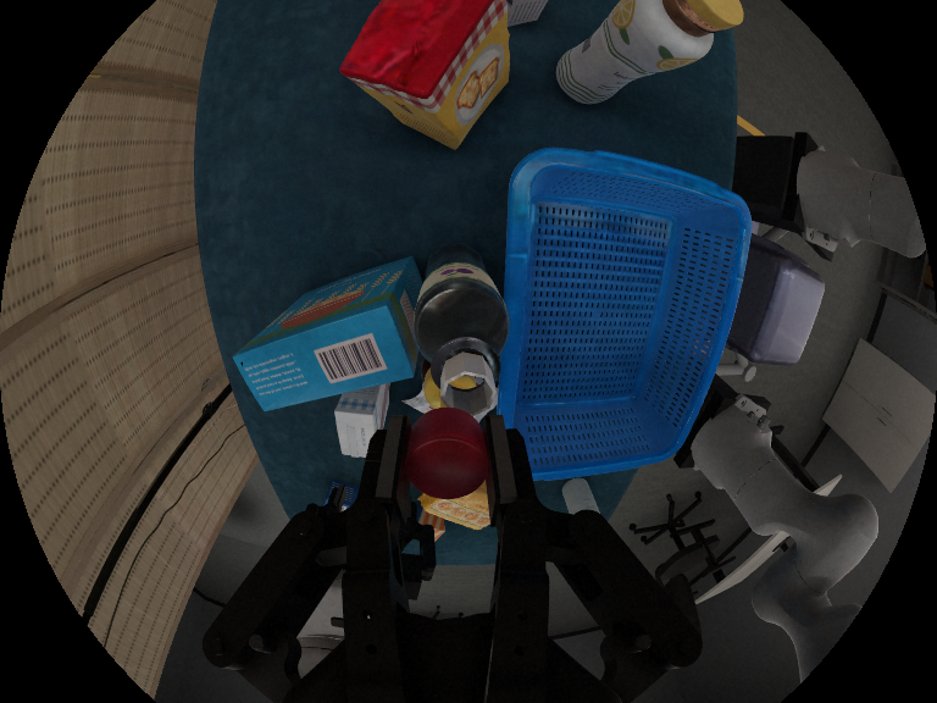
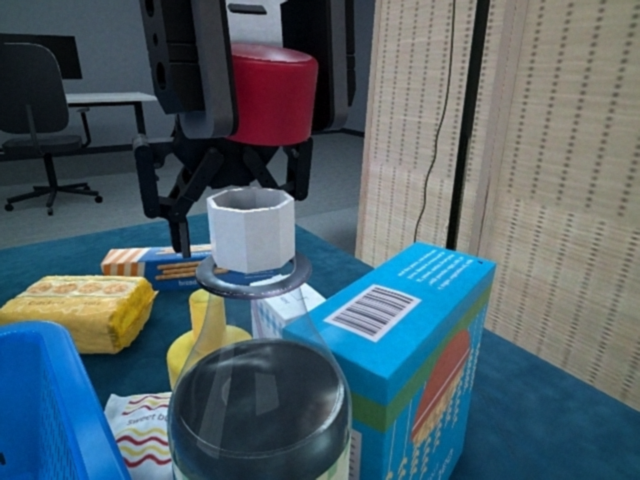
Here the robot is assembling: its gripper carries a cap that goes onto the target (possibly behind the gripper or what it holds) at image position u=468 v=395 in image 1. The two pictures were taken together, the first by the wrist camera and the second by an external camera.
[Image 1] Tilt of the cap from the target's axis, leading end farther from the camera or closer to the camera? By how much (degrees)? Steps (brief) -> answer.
If it were straight, the cap would be seen about 43° from end-on
It's seen about 32° from end-on
Its tail end leans 43 - 32 = 11° closer to the camera, so its leading end points farther from the camera
Final answer: farther, 11°
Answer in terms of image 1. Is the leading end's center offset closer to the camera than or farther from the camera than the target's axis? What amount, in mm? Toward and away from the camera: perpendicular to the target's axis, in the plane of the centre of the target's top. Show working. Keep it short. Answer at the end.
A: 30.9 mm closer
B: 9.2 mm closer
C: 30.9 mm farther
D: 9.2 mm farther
Image 1: leading end at [446, 439], target at [468, 395]
Image 2: leading end at [260, 128], target at [250, 198]
Let g be the gap along the axis, d the offset away from image 1's camera, and s the offset to the right in image 1
s ≈ -9.9 mm
In image 1 it looks 17.1 mm out along the axis: 0.58 g + 0.81 d + 0.05 s = 17.1
In image 2 it looks 20.4 mm out along the axis: 0.96 g + 0.24 d - 0.14 s = 20.4
Solving: g = 17.5 mm, d = 9.2 mm
Final answer: D
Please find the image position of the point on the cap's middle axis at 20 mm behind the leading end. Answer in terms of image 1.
[447, 469]
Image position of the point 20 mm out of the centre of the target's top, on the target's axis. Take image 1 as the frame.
[471, 425]
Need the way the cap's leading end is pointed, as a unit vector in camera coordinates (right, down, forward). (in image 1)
[-0.06, -0.28, 0.96]
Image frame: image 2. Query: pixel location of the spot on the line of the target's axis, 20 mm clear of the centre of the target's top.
[246, 125]
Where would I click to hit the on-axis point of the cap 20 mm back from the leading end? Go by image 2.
[264, 55]
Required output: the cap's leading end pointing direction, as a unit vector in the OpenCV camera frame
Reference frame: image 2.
[-0.12, 0.85, 0.51]
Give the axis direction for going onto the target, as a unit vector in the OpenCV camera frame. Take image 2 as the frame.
[-0.01, 0.93, 0.38]
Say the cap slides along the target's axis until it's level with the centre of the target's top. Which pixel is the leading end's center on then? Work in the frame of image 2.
[262, 186]
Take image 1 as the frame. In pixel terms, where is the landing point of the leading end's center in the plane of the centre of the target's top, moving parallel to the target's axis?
[446, 413]
